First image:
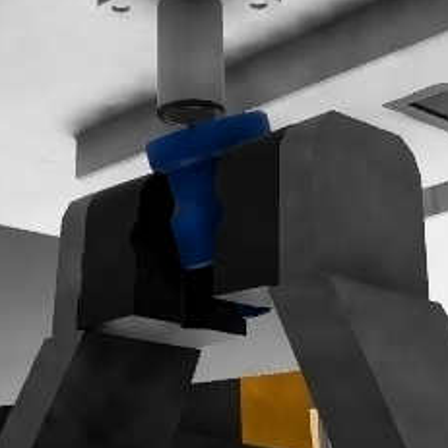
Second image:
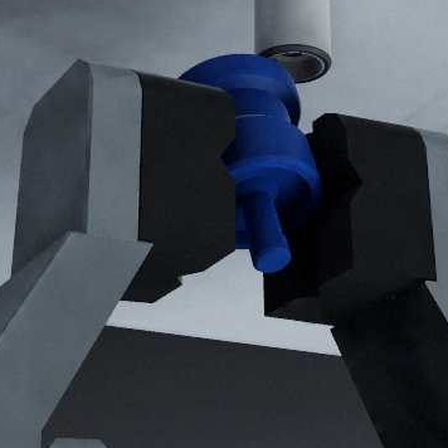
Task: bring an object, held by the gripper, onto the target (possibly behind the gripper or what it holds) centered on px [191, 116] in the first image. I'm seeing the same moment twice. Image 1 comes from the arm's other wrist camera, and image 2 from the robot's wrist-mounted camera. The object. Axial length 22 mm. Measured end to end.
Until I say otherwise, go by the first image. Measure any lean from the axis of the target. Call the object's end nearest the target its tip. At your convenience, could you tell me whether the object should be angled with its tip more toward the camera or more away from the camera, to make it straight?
Away
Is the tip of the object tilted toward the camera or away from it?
toward
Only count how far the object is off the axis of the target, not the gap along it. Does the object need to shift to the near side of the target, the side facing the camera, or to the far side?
far
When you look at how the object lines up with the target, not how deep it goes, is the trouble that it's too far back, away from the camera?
No
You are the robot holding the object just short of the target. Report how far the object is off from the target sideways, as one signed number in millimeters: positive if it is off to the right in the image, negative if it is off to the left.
+1.6 mm
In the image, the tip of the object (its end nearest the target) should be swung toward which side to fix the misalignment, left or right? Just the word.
right
